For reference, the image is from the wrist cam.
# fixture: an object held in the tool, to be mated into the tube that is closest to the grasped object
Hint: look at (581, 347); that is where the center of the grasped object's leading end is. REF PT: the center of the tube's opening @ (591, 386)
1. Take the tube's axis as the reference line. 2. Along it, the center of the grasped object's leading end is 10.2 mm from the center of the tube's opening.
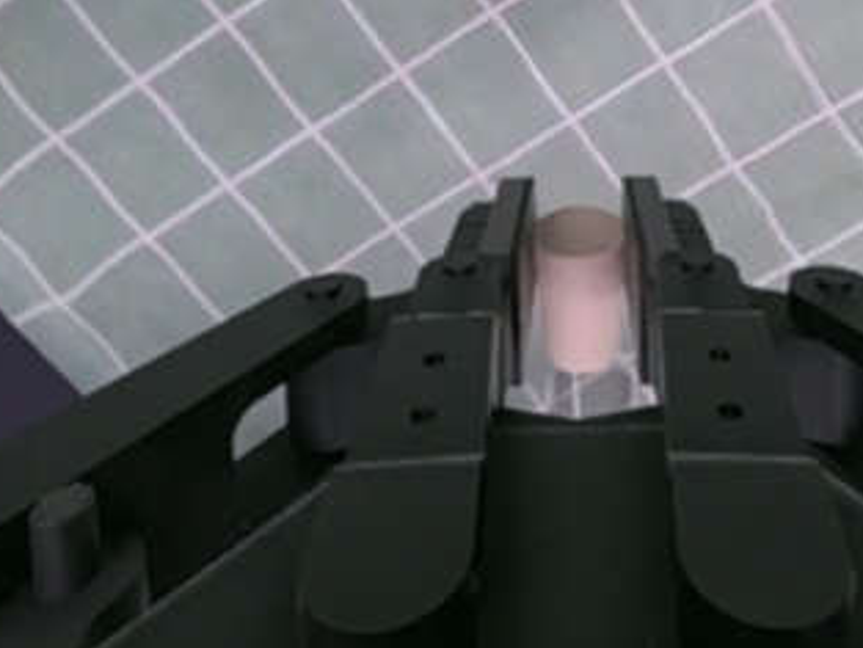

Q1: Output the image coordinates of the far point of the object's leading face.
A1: (581, 321)

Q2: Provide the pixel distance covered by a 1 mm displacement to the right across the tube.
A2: 4.7

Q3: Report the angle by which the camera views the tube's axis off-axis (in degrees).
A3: 46

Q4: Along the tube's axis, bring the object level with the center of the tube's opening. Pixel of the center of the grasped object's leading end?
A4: (582, 387)
